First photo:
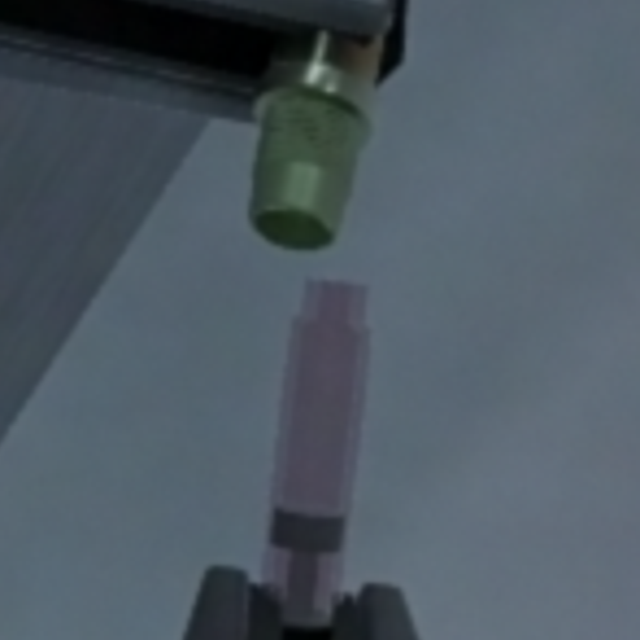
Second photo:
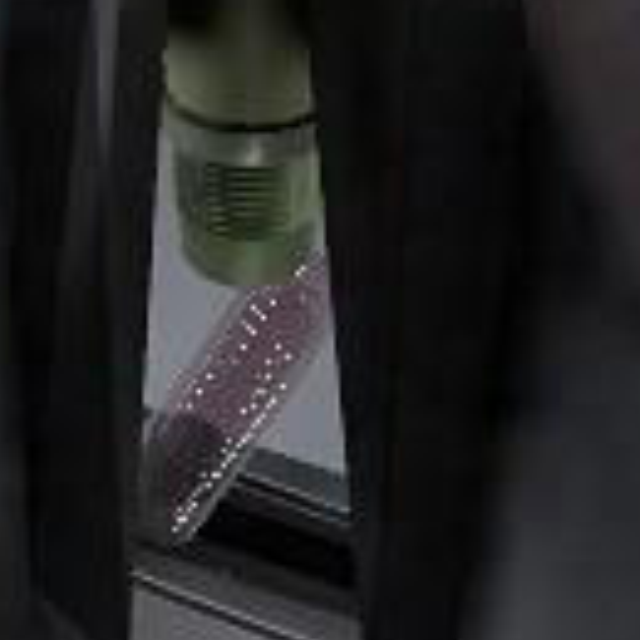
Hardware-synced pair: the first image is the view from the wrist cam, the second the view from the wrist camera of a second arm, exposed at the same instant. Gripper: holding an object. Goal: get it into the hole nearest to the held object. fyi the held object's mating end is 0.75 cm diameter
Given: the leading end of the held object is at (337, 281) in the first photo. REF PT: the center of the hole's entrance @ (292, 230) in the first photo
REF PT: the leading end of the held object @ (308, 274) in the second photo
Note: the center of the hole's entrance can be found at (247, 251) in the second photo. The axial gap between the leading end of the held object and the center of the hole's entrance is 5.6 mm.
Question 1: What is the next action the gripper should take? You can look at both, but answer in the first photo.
Tilt the object's tail end 5° left and 24° to the near side, pivoting on its leading end. Shift the object 4.7 mm left and 4.2 mm to the far side. Then push it straight in.
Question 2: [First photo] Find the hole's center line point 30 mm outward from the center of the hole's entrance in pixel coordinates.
(229, 556)
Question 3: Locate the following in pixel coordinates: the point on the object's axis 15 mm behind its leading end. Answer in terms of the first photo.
(316, 456)
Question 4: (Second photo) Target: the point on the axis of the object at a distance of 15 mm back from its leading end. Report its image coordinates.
(218, 409)
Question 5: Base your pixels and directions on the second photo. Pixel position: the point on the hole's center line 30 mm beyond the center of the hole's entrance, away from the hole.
(246, 563)
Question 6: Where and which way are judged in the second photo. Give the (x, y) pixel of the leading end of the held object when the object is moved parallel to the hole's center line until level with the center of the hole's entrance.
(310, 208)
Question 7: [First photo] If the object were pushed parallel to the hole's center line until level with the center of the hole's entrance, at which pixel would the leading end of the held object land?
(349, 220)
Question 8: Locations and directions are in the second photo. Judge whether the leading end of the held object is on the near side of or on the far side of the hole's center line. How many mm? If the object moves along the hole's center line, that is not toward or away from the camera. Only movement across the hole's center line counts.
Far side, 4.8 mm
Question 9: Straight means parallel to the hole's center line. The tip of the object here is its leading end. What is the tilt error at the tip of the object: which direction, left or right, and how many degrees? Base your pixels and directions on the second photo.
Right, 24°
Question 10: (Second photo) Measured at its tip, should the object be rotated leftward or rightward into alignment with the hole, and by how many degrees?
Leftward, 24°
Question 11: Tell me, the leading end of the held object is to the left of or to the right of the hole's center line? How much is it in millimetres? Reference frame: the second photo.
Right, 4.0 mm
